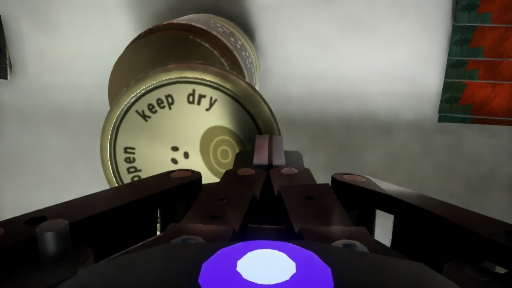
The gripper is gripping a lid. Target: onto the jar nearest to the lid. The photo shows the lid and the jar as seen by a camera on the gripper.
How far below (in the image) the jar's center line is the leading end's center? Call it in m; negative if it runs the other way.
+0.0087
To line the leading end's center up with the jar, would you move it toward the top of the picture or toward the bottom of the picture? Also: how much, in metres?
Up, 0.0087 m
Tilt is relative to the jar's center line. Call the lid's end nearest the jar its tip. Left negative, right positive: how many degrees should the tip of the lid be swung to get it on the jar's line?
3°
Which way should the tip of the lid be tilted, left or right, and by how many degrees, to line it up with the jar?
Right, 3 degrees
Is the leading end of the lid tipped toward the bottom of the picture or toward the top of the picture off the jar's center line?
Down
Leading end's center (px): [193, 151]
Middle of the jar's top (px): [171, 100]
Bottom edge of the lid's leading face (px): [196, 232]
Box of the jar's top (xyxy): [108, 33, 236, 162]
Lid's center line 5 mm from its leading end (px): [190, 154]
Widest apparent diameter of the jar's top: 135 px
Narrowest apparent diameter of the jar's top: 123 px
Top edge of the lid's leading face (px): [189, 60]
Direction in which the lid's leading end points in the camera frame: [0.05, -0.28, 0.96]
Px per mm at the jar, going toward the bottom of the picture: 1.9
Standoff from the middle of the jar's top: 0.0465 m
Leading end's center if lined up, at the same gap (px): [139, 129]
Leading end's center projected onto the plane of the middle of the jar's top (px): [214, 118]
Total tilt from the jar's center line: 5°
